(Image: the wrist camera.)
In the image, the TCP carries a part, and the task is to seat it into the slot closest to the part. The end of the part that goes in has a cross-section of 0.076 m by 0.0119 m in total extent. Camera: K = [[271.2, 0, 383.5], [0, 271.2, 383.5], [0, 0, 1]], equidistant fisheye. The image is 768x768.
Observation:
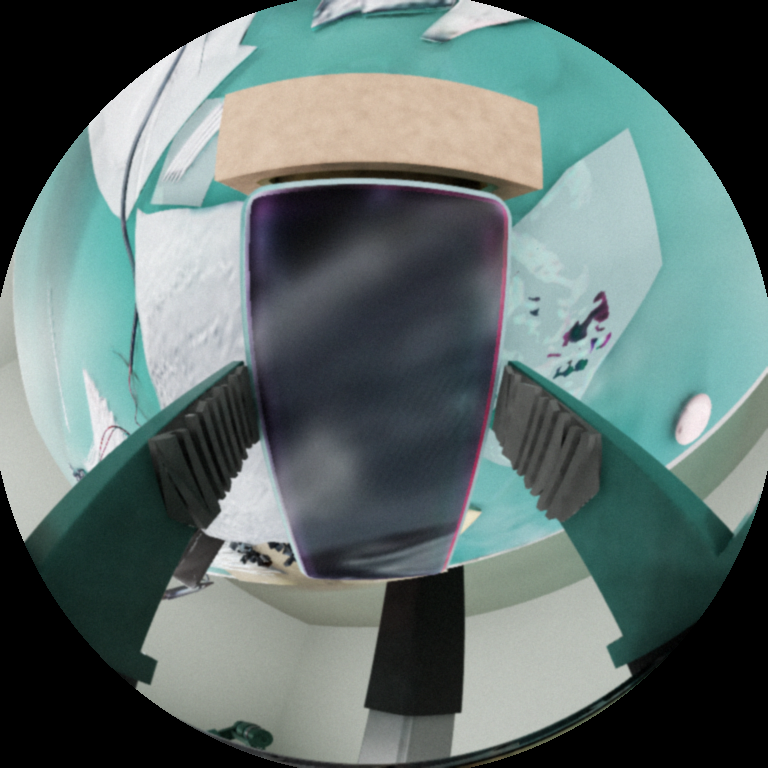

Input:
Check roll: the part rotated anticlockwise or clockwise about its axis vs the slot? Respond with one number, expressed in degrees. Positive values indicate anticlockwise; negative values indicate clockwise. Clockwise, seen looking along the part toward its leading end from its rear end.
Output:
-0.7
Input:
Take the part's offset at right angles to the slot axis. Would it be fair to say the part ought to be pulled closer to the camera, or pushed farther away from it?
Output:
pushed
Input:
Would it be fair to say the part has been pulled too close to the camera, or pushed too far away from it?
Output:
pulled
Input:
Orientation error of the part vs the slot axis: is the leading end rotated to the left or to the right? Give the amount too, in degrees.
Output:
right, 0.3°
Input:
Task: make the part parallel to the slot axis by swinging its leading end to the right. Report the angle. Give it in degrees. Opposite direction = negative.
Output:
-0.3
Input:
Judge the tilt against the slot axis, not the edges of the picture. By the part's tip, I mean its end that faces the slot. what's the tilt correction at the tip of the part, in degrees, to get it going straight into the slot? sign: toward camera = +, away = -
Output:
+5.1°
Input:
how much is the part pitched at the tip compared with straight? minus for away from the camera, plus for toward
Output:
-5.1°
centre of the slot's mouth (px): (379, 176)
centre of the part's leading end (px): (379, 182)
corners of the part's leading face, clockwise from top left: (251, 185), (503, 194), (489, 202), (262, 195)
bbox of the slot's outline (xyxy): [265, 178, 491, 191]
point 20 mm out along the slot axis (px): (378, 228)
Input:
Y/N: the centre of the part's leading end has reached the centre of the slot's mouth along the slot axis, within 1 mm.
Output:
no
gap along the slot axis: 9.0 mm
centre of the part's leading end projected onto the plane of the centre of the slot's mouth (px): (380, 155)
